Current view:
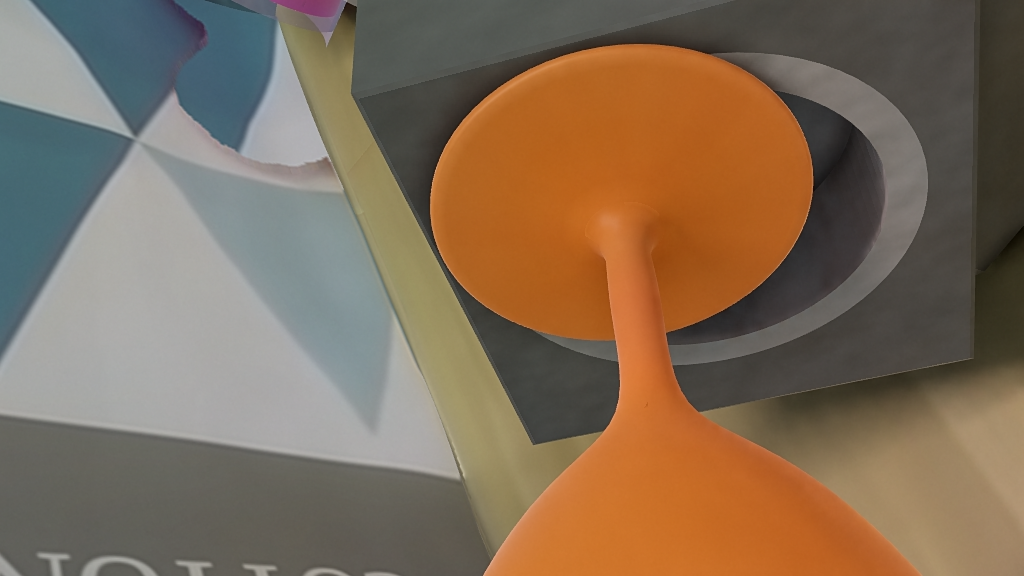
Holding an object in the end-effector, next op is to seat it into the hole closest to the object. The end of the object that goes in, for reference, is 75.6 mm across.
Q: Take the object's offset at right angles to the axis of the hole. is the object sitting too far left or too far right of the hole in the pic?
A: too far left

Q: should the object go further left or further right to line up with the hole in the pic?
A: further right

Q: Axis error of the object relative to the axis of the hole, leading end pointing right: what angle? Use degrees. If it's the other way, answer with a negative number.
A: -1

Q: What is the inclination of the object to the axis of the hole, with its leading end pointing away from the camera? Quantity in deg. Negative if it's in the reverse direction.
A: 5

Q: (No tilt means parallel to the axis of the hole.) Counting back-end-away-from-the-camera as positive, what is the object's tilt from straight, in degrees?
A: -5 degrees

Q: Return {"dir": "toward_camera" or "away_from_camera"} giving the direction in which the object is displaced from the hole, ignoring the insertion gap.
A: {"dir": "toward_camera"}

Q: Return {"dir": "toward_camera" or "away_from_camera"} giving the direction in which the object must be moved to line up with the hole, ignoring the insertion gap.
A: {"dir": "away_from_camera"}
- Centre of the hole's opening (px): (699, 231)
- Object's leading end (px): (620, 204)
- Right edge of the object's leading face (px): (811, 167)
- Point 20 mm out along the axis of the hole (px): (714, 304)
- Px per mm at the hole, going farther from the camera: 3.2
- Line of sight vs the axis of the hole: 48°
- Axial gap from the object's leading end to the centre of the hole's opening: 0.33 cm
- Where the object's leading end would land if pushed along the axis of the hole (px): (618, 192)
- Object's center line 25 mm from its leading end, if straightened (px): (634, 300)
